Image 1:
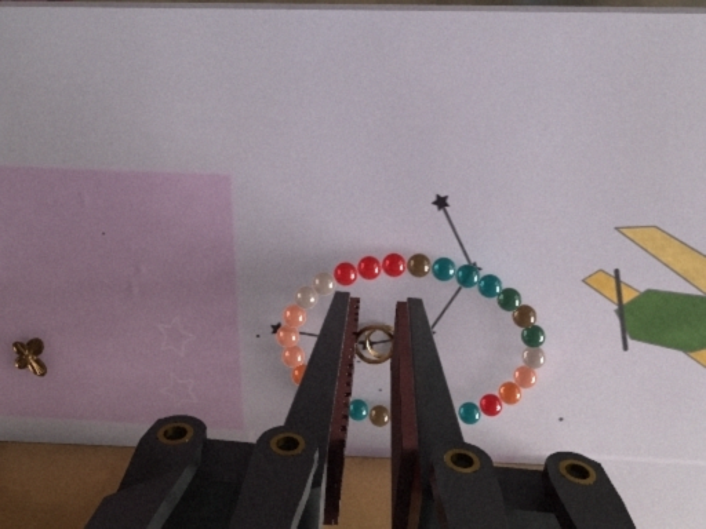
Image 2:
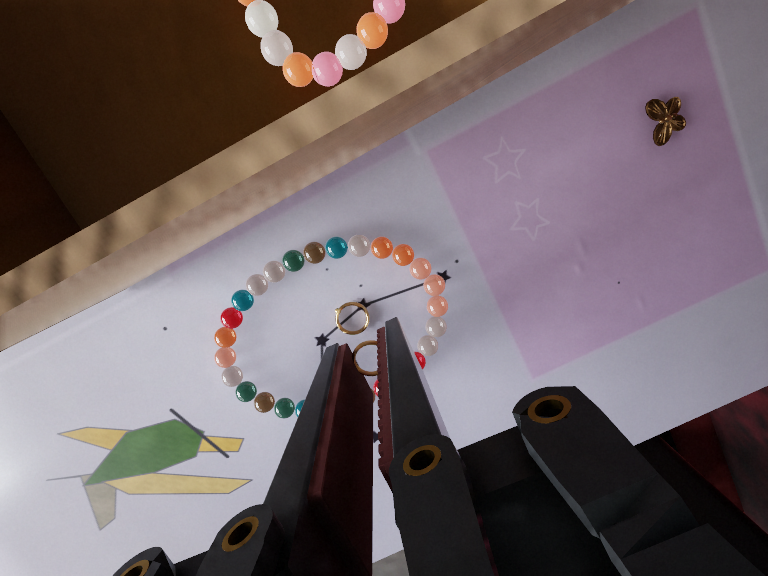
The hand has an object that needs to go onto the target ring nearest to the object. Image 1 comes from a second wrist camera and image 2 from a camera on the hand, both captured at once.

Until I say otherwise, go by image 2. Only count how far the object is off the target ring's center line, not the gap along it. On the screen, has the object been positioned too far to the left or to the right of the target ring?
It has been positioned too far to the right.
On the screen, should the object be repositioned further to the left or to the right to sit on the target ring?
It should be repositioned further to the left.
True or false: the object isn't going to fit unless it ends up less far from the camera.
True
